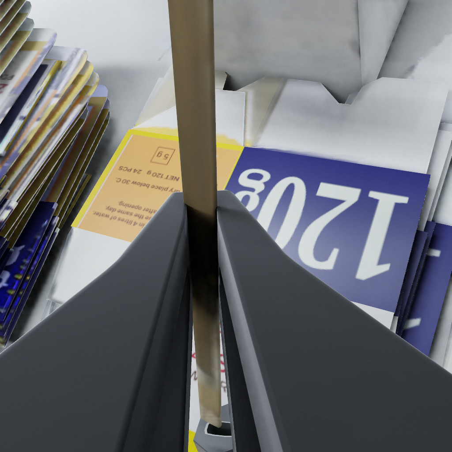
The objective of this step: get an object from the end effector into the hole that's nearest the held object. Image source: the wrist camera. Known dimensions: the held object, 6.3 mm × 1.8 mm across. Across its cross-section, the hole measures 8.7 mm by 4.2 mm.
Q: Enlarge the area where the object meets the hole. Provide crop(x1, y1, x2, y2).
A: crop(160, 342, 270, 452)
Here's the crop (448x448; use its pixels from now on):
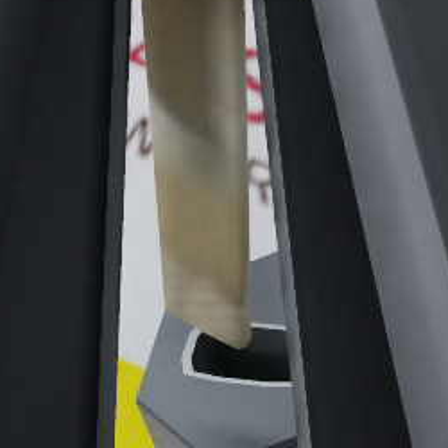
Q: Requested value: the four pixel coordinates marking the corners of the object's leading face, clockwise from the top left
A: [174, 286], [255, 330], [242, 353], [160, 308]
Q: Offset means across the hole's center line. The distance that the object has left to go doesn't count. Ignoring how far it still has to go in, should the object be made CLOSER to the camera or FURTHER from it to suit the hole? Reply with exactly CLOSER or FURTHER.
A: FURTHER
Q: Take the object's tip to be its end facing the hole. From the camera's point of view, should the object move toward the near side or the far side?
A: Toward the far side.
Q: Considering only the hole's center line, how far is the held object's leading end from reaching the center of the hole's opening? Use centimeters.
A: 1.27 cm
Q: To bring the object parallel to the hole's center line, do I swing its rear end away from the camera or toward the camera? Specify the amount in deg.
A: Away, 12°
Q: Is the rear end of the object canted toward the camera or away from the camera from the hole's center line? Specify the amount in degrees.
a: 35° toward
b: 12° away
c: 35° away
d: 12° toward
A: d
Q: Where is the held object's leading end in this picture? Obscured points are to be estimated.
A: [207, 319]
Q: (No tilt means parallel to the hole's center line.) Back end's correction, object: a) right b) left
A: b
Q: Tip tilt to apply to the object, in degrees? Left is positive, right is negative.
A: -9°
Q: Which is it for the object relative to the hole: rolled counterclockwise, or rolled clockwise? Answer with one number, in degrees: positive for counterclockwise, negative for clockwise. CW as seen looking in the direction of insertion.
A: -15
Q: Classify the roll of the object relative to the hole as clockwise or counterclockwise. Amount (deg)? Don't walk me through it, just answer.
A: Clockwise, 15°
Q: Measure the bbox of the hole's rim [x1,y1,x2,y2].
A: [191, 325, 309, 382]
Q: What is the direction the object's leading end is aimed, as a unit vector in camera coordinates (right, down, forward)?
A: [0.00, 0.75, 0.66]
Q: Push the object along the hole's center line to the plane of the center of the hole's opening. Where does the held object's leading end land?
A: [250, 431]
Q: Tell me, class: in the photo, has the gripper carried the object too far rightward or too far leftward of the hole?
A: It has carried it too far leftward.
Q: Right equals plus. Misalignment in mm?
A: -1.9 mm
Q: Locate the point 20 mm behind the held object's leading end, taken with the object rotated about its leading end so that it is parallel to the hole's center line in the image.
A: [131, 118]
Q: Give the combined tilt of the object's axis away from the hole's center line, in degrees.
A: 15°
